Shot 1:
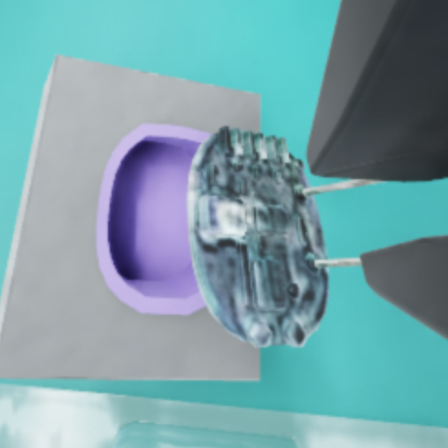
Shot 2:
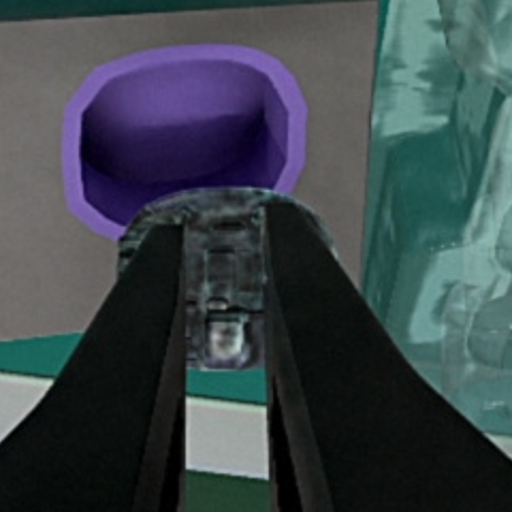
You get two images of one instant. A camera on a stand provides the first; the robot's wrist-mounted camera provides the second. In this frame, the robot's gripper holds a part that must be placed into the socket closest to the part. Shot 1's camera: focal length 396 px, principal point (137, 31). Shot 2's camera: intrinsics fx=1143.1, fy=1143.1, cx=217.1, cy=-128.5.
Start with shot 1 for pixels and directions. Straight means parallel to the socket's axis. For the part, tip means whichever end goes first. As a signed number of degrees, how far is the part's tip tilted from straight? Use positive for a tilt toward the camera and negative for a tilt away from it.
+7°

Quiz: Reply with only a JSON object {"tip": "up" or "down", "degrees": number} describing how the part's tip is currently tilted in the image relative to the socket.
{"tip": "down", "degrees": 13}

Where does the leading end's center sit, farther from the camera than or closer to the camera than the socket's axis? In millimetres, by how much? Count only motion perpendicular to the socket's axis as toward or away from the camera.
0.0 mm

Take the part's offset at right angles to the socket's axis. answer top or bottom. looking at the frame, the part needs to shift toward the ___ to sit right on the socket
bottom

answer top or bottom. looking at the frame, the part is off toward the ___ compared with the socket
top
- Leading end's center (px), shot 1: (256, 224)
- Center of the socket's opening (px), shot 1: (171, 211)
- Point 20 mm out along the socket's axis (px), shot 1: (221, 223)
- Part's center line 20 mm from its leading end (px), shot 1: (405, 201)
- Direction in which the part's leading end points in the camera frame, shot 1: [-0.43, 0.48, 0.76]
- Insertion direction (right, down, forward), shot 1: [-0.29, 0.32, 0.90]
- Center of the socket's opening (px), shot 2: (184, 146)
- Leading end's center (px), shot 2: (225, 278)
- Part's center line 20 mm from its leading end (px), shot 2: (226, 382)
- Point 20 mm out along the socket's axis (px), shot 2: (215, 230)
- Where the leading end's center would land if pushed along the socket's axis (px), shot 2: (177, 146)
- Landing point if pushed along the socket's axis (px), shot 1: (172, 206)
